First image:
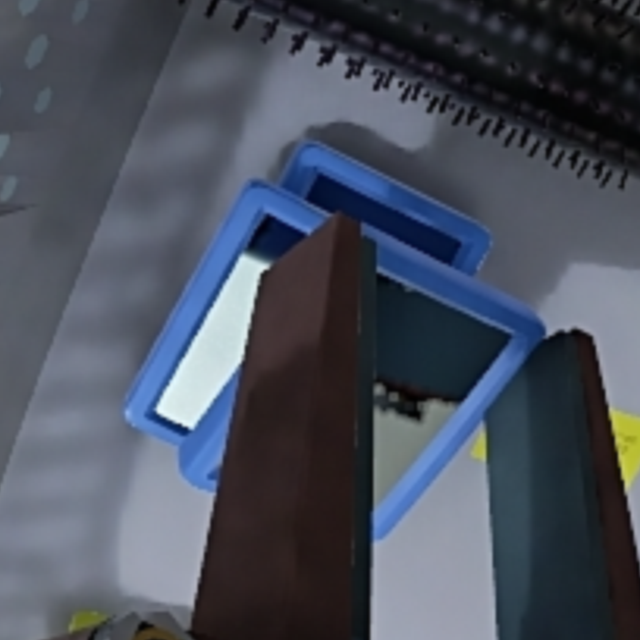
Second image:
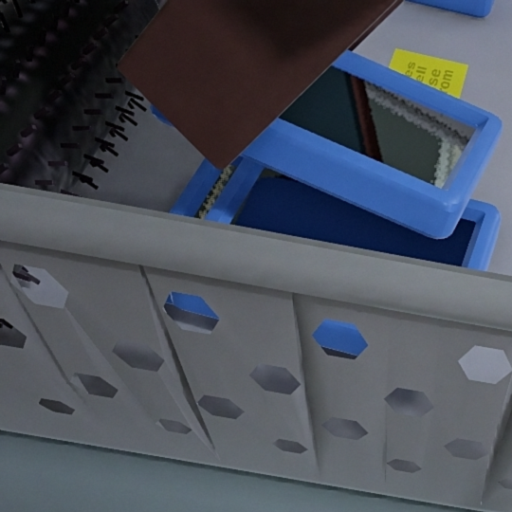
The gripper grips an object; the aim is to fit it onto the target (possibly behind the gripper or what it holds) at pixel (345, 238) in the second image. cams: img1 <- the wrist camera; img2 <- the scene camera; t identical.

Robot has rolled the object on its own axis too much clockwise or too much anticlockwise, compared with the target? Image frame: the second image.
clockwise
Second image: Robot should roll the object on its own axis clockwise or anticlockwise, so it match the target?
anticlockwise
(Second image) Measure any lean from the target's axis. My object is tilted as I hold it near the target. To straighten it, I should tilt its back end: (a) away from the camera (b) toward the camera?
b
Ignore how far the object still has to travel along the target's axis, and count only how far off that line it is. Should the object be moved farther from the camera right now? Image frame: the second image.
No
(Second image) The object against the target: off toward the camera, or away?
away
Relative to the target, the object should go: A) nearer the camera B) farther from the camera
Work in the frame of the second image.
A
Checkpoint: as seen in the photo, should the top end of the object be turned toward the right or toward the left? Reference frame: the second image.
left
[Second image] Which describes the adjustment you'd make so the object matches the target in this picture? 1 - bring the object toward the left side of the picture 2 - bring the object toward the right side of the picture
2
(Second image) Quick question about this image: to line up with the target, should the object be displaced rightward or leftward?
It should be displaced rightward.
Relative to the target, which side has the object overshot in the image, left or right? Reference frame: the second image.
Left
